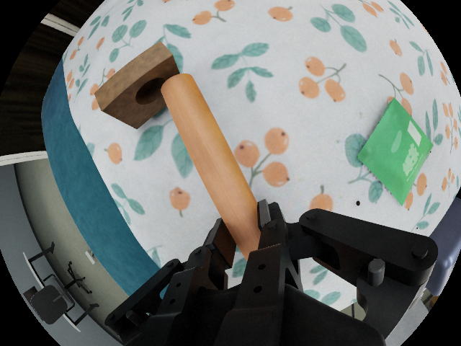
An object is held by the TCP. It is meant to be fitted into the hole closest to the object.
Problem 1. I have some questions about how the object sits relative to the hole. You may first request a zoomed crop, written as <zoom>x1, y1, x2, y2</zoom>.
<zoom>90, 10, 250, 170</zoom>
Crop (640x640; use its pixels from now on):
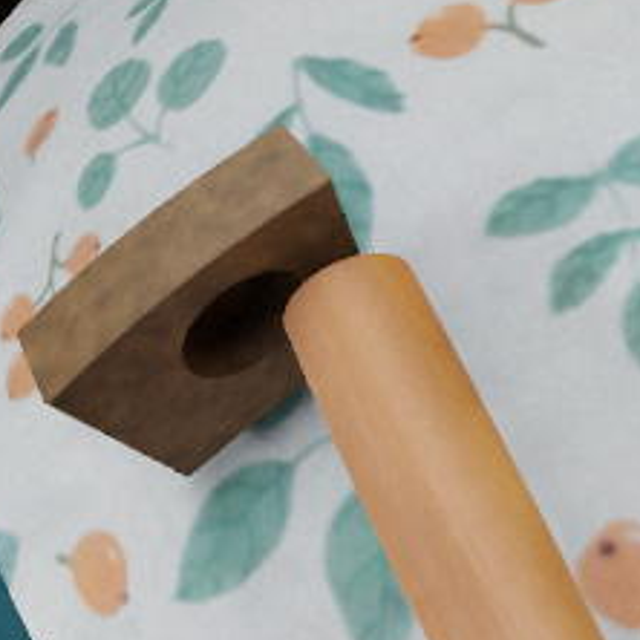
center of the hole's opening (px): (247, 325)
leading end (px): (346, 294)
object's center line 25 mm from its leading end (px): (396, 398)
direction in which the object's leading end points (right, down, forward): [-0.45, -0.89, -0.06]
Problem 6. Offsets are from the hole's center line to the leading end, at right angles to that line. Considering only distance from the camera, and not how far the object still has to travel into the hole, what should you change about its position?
Move it closer to the camera
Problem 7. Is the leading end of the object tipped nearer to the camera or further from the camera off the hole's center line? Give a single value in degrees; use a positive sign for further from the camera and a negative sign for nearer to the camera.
-1.5
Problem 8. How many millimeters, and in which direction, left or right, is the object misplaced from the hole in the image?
19 mm, right
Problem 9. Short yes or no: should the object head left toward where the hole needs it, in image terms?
Yes
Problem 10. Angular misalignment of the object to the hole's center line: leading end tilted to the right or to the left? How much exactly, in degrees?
right, 9.8 degrees
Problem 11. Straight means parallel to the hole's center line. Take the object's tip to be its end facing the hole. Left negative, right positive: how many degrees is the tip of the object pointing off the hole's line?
9.8°
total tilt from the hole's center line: 9.9 degrees
